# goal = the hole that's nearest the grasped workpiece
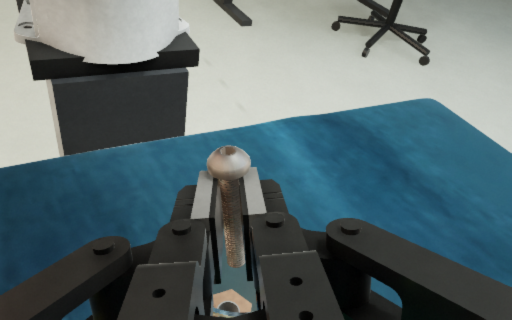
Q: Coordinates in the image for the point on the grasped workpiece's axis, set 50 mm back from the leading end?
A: [228, 162]
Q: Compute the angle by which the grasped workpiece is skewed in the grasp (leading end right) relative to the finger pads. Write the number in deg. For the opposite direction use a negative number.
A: 0
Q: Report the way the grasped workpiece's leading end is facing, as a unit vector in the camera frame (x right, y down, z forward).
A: [0.03, 0.82, 0.58]
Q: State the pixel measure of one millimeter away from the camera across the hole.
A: 2.1
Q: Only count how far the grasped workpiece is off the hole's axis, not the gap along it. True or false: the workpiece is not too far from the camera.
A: False
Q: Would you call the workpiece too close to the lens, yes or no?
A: No
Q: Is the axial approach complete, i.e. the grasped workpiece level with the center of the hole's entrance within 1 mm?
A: No
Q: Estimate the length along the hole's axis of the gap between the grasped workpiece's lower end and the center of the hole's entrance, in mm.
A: 29.7 mm
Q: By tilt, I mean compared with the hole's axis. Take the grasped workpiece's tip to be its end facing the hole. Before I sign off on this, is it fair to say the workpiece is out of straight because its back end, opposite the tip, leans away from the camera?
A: Yes
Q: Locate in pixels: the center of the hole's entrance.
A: [228, 311]
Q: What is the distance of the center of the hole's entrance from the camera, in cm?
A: 19.6 cm
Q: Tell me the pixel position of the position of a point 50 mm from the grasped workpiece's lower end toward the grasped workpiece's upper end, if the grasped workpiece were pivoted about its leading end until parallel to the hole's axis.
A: [256, 170]
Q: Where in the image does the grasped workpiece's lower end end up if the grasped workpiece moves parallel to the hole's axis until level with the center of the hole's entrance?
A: [228, 301]
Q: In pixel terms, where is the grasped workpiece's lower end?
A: [236, 262]
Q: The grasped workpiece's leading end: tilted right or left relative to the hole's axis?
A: Right
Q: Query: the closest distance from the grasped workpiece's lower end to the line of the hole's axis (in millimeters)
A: 4.8 mm
